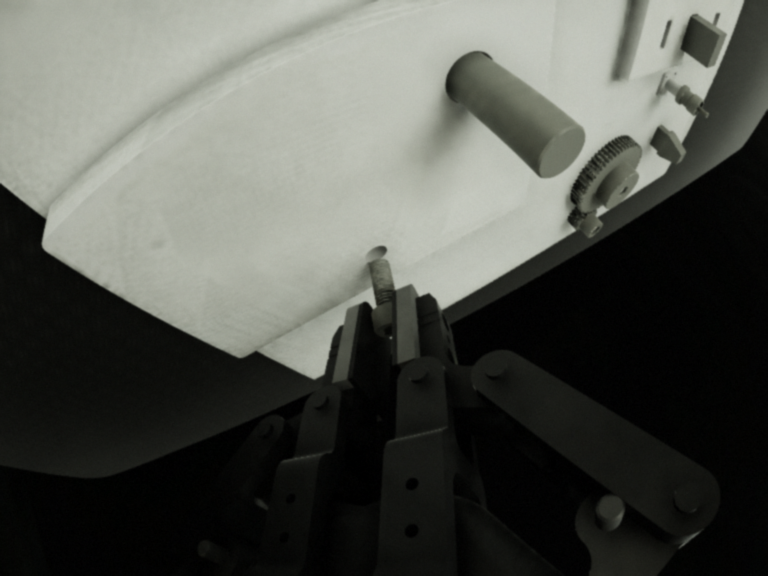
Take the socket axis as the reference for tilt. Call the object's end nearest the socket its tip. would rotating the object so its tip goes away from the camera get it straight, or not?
no
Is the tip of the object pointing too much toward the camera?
No
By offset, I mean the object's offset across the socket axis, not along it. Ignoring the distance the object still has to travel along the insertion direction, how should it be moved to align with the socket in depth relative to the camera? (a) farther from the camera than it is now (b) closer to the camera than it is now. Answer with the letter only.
b
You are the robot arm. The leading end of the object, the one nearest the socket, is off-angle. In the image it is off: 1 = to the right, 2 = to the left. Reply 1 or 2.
1
